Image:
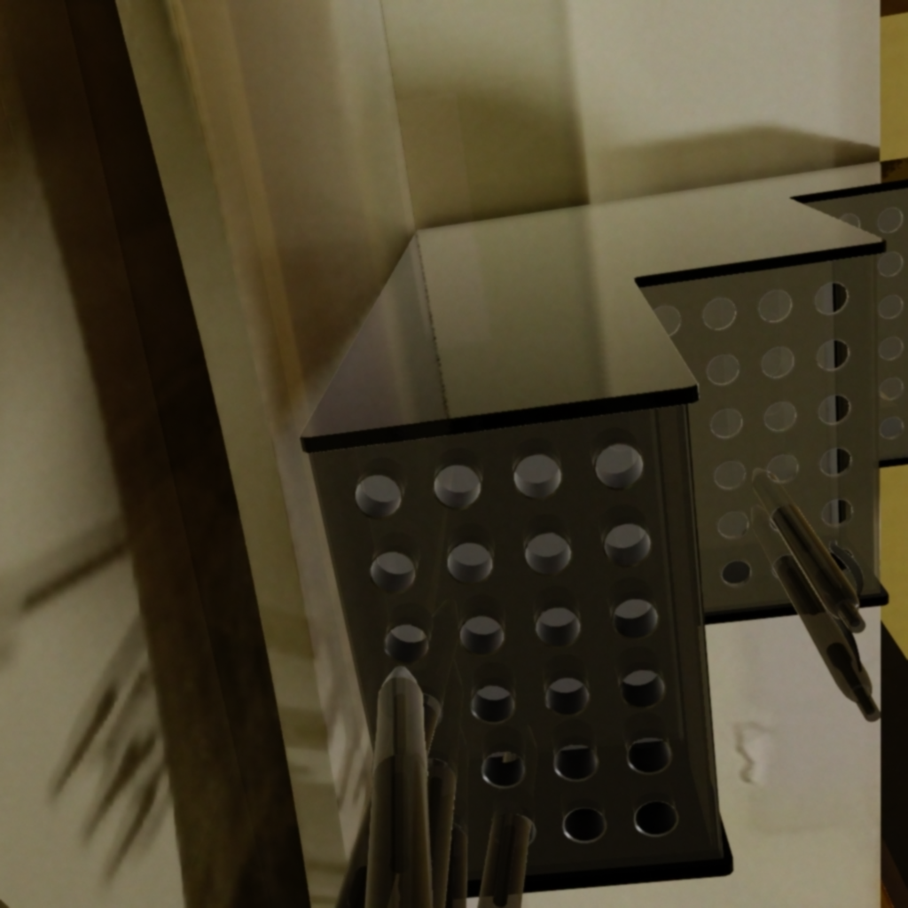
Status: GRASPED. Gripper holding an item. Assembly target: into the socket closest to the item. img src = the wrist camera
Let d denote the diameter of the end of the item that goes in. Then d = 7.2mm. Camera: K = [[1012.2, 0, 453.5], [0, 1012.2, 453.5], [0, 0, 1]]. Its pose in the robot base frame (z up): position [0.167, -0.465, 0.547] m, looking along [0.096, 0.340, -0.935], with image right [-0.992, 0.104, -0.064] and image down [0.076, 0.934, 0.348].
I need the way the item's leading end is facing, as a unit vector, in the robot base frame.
[0.13, 0.17, -0.98]

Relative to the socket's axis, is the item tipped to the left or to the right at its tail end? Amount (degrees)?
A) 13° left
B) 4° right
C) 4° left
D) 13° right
B

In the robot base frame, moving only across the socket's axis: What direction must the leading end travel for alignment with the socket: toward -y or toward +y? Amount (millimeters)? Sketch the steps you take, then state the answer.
Move to the right ≈ 0.2 mm, along [-0.96, 0.29, 0.00]
Move away from the viewer ≈ -3.0 mm, along [0.29, 0.96, 0.00]
y: 0.2 × 0.29 + -3.0 × 0.96 = -2.8 mm
Final answer: 2.8 mm -y

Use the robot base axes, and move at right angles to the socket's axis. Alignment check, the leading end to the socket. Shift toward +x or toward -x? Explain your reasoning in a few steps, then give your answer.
Move to the right ≈ 0.2 mm, along [-0.96, 0.29, 0.00]
Move away from the viewer ≈ -3.0 mm, along [0.29, 0.96, 0.00]
x: 0.2 × -0.96 + -3.0 × 0.29 = -1.1 mm
Final answer: -x

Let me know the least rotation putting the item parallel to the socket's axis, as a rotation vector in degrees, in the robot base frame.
[-10, 8, 0]

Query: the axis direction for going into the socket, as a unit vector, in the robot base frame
[0.00, 0.00, -1.00]

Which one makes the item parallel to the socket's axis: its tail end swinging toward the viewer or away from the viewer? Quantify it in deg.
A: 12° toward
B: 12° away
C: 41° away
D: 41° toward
B

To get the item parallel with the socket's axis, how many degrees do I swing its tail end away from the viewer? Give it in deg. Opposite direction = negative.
12

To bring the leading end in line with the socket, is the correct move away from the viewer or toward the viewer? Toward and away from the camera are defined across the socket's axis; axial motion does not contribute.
toward

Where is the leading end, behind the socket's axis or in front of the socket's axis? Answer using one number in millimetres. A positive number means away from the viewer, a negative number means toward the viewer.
3.0

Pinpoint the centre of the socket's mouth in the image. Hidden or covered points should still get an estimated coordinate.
[406, 644]

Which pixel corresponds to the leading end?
[400, 671]

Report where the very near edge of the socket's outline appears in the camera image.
[410, 625]

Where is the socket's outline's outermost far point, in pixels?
[403, 662]

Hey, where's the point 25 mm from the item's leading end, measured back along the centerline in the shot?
[400, 714]

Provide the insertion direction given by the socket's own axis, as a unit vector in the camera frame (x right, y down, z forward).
[0.06, -0.35, 0.94]

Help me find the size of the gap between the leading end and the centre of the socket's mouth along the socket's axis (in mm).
8.1

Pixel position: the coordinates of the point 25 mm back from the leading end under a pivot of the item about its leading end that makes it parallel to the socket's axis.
[387, 732]

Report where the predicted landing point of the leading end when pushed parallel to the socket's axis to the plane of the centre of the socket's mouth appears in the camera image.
[404, 654]

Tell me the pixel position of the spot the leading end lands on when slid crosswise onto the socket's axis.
[403, 661]
